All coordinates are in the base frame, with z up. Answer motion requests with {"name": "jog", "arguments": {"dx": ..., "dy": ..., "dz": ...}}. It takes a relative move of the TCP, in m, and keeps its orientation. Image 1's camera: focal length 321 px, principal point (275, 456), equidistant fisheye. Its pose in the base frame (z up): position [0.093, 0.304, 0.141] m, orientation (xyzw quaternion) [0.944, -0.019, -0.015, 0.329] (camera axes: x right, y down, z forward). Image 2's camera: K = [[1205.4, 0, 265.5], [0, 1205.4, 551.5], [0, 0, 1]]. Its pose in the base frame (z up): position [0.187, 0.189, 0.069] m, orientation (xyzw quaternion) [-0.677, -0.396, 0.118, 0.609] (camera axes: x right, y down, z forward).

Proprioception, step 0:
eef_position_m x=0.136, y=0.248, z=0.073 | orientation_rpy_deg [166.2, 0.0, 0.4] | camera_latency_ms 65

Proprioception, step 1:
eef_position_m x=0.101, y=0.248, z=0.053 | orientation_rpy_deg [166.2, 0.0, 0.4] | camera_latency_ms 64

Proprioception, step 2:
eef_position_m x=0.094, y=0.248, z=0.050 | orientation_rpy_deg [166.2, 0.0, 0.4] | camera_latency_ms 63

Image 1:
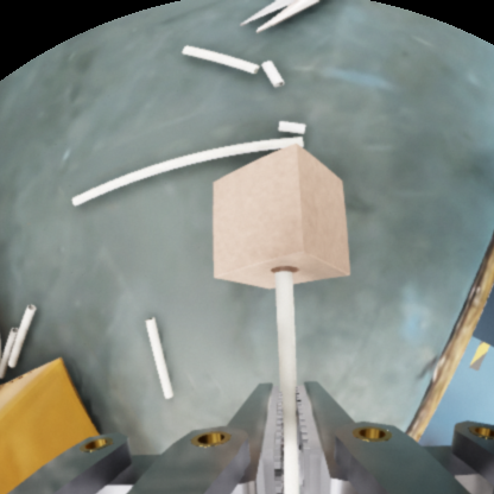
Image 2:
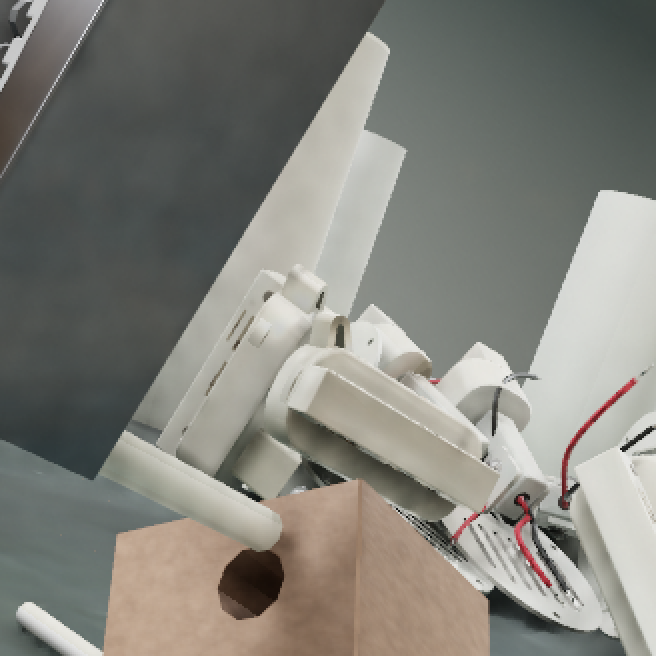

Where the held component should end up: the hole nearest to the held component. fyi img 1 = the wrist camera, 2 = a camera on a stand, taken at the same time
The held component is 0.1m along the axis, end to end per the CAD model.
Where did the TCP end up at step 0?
x=0.136, y=0.248, z=0.073

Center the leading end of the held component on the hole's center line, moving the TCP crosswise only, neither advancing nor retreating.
{"name": "jog", "arguments": {"dx": 0.000, "dy": -0.002, "dz": -0.006}}
